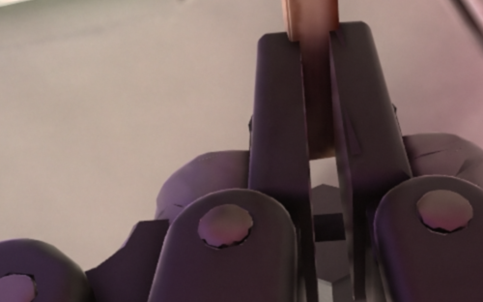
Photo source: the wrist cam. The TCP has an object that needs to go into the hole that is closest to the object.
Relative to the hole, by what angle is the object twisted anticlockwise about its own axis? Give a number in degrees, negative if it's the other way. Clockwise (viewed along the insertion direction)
7
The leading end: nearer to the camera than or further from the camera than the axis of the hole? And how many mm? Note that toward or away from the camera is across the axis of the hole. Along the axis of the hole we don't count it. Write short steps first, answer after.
Leading end at (319, 148), hole at (326, 227)
Gap along the axis ≈ 22.2 mm
Pushed straight in, it lands at (327, 246)
Its miss has a component of 19.5 px nearer to the camera
Scale that way ≈ 3.32 px/mm
Offset = 19.5 / 3.32 = 5.9 mm
Answer: 5.9 mm nearer
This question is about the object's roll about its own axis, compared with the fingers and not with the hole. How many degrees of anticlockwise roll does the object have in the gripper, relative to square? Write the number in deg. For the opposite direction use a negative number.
7
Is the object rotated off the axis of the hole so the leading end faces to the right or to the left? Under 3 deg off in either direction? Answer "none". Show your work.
Leading end at (319, 148)
20 mm back along its center line: (312, 40)
If it were straight, that would be at (311, 40)
The difference has a component of 0.0 px to the right
At about 6.3 px/mm, that's 0.0 / 6.3 = 0.0 mm
Its back end leans asin(0.0 / 20) = 0° that way
Answer: none
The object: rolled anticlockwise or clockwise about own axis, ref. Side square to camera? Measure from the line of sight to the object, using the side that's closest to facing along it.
Anticlockwise
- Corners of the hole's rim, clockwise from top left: (305, 215), (345, 212), (349, 239), (306, 242)
